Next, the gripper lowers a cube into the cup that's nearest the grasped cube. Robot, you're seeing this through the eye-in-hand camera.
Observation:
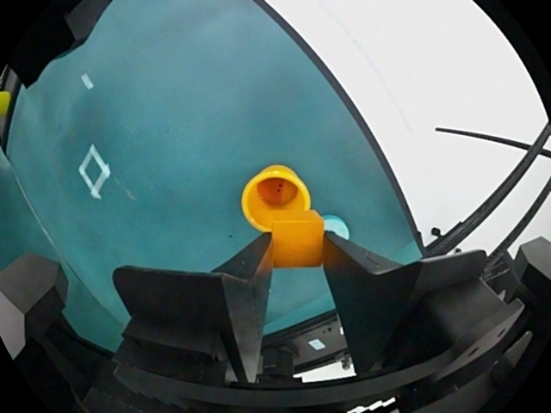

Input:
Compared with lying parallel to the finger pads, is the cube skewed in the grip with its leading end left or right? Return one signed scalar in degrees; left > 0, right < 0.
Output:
1

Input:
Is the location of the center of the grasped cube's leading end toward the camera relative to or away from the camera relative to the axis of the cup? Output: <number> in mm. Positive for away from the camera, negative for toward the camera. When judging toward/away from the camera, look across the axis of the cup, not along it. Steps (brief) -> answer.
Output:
Leading end at (293, 230), cup at (275, 205)
Gap along the axis ≈ 58.8 mm
Pushed straight in, it lands at (290, 197)
Its miss has a component of 7.6 px toward the camera
Scale that way ≈ 1.08 px/mm
Offset = 7.6 / 1.08 = 7.0 mm
=> -7.0

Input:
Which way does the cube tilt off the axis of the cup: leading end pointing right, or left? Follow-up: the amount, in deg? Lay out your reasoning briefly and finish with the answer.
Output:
Leading end at (293, 230)
20 mm back along its center line: (296, 242)
If it were straight, that would be at (294, 248)
The difference has a component of 2.0 px right
At about 1.94 px/mm, that's 2.0 / 1.94 = 1.0 mm
Its tail end leans asin(1.0 / 20) = 3° that way, so its leading end points left
=> left, 3 deg

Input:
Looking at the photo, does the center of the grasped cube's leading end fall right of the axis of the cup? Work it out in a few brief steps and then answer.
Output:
Leading end at (293, 230), cup at (275, 205)
Gap along the axis ≈ 58.8 mm
Pushed straight in, it lands at (290, 197)
Its miss has a component of 14.9 px right
Scale that way ≈ 1.16 px/mm
Offset = 14.9 / 1.16 = 12.8 mm
=> yes

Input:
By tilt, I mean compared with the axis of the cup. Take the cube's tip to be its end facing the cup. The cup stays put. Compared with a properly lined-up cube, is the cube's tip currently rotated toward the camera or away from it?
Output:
The tip is rotated 11° away from the camera.

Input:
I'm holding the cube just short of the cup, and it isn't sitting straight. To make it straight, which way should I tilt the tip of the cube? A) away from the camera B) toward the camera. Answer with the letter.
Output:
B
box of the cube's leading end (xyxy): [272, 210, 315, 249]
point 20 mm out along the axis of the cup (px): (274, 214)
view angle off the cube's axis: 18 deg
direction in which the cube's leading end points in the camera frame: [-0.01, -0.19, 0.98]
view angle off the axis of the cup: 22 deg
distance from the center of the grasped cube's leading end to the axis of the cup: 14.7 mm
